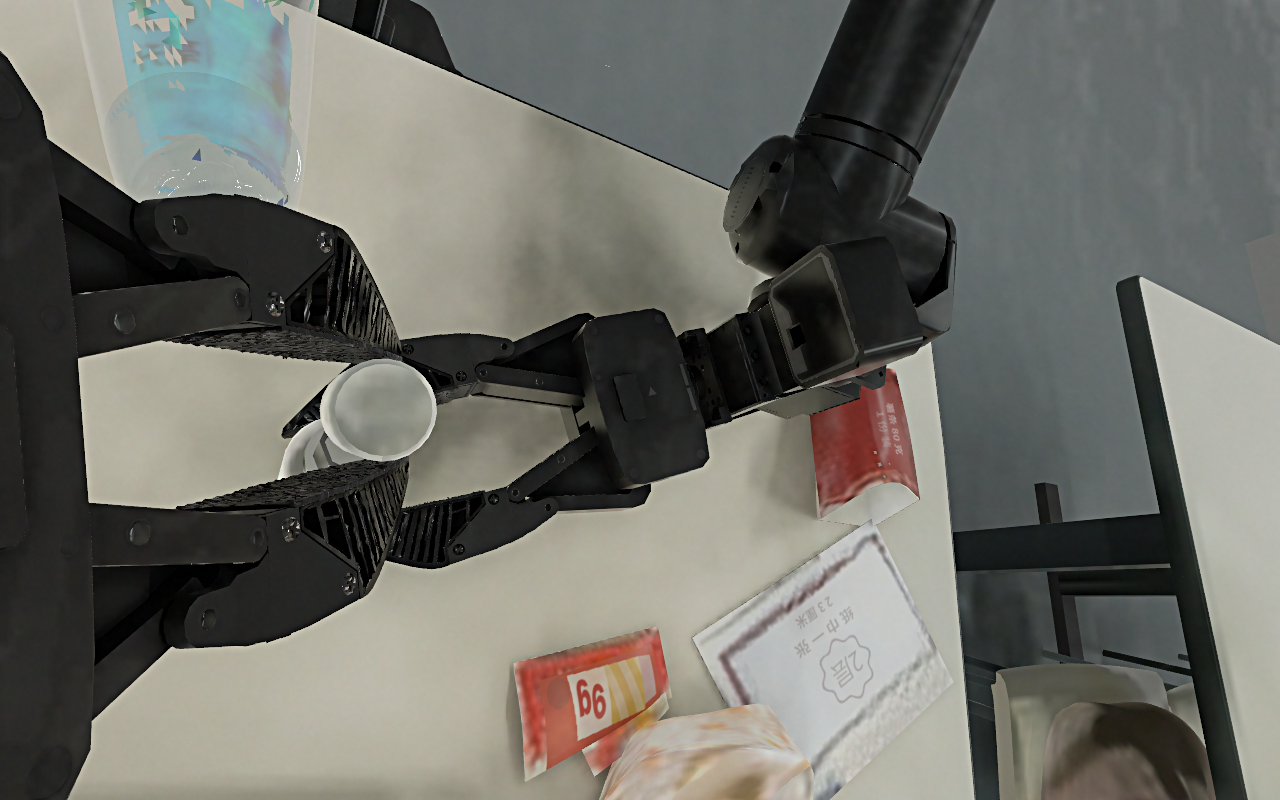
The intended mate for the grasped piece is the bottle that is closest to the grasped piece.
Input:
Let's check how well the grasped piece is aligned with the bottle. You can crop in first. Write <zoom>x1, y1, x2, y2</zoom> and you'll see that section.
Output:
<zoom>300, 330, 470, 500</zoom>
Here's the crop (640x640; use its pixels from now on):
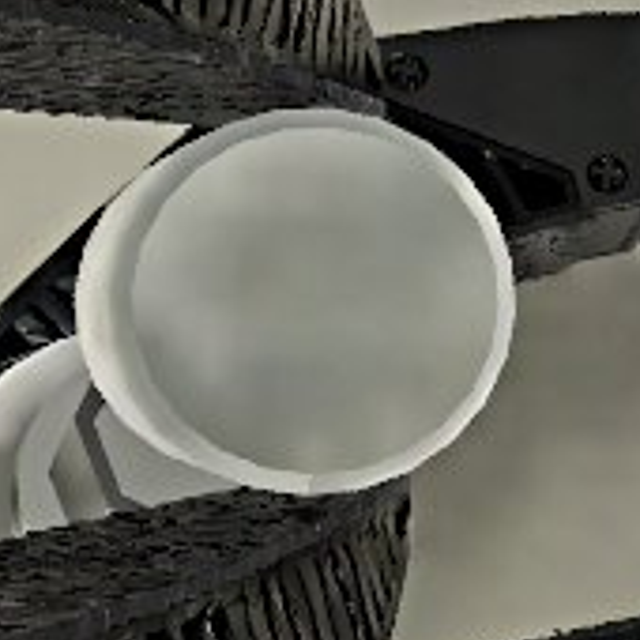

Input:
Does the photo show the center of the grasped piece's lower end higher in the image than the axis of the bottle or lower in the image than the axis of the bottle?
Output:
higher

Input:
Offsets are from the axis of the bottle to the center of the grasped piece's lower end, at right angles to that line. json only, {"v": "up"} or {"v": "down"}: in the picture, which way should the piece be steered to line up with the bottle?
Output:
{"v": "down"}

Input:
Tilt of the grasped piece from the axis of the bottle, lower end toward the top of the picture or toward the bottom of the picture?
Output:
up

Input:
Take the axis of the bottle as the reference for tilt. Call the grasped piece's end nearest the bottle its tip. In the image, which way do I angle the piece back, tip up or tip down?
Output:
Tip down

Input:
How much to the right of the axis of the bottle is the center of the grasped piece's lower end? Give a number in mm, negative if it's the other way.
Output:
-0.5

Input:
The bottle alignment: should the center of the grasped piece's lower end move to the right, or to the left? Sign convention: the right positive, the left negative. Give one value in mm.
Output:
+0.5

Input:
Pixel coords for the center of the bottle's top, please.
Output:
[210, 422]

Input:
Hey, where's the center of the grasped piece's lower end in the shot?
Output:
[265, 304]

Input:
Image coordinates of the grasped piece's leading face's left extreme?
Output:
[76, 278]

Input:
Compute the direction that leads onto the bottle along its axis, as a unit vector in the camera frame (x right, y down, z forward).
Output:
[-0.50, 0.27, 0.83]

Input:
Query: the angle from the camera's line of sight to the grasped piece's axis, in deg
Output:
8

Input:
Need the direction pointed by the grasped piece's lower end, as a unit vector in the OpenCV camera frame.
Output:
[-0.50, 0.02, 0.87]

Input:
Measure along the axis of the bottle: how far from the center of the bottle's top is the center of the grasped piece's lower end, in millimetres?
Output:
Unclear when looking along the axis: roughly 19 to 44 mm. A look from the side would settle it.

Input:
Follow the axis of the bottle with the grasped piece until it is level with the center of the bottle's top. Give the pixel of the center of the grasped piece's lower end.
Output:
[209, 390]
